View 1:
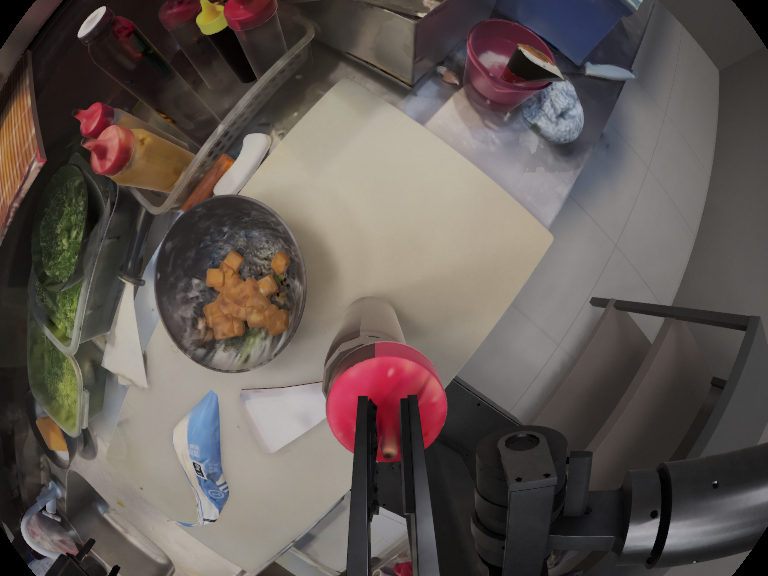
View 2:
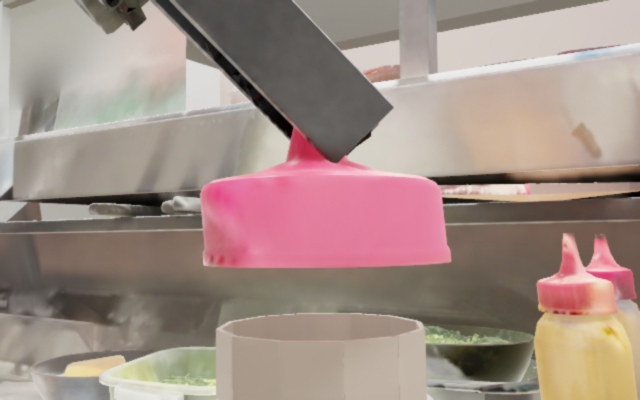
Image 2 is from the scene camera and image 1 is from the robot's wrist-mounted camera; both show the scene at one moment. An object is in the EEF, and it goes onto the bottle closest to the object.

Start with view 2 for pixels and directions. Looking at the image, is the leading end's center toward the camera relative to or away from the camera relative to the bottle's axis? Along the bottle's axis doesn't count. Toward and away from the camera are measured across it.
toward
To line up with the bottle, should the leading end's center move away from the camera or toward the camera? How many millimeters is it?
away, 9.8 mm
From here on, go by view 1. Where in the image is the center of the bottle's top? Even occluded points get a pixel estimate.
(367, 386)
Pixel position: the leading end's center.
(385, 395)
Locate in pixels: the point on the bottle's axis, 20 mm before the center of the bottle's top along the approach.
(366, 399)
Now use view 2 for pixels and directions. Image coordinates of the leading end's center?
(326, 262)
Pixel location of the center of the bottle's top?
(321, 324)
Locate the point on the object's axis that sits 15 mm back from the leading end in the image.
(325, 202)
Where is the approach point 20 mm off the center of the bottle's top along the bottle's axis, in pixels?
(320, 249)
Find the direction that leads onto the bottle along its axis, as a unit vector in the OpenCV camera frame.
[0.01, 1.00, -0.06]
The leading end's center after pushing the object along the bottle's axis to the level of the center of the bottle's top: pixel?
(327, 330)
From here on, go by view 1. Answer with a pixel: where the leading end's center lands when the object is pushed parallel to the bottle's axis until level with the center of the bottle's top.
(384, 385)
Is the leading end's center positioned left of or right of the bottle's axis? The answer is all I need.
right
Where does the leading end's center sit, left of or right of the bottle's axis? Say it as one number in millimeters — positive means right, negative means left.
9.9
